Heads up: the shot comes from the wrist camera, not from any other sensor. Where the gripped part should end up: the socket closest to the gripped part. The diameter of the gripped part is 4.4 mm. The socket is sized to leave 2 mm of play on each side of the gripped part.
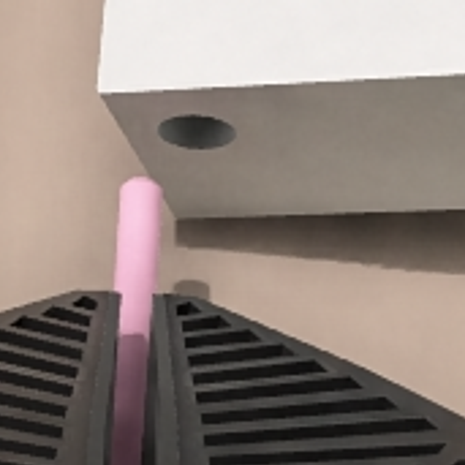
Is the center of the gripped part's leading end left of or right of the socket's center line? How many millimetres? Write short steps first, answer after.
Leading end at (142, 182), socket at (196, 132)
Gap along the axis ≈ 5.2 mm
Pushed straight in, it lands at (145, 138)
Its miss has a component of 50.8 px left
Scale that way ≈ 9.42 px/mm
Offset = 50.8 / 9.42 = 5.4 mm
Answer: 5.4 mm left
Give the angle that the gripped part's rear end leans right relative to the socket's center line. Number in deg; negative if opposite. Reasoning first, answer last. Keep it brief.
Leading end at (142, 182)
20 mm back along its center line: (131, 365)
If it were straight, that would be at (128, 365)
The difference has a component of 3.1 px right
At about 10.0 px/mm, that's 3.1 / 10.0 = 0.3 mm
Its rear end leans asin(0.3 / 20) = 1° that way, so its leading end points left
Answer: 1
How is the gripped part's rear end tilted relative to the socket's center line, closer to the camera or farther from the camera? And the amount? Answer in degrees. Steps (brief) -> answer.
If it were straight, the gripped part would be seen about 67° from end-on
It's seen about 66° from end-on
Its rear end leans 67 - 66 = 1° closer to the camera, so its leading end points farther from the camera
Answer: 1° closer
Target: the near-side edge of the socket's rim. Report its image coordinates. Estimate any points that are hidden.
(198, 115)
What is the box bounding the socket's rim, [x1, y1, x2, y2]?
[157, 115, 236, 149]
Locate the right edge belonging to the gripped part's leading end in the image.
(162, 183)
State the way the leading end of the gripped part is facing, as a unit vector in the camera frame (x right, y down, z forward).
[0.04, -0.91, 0.42]
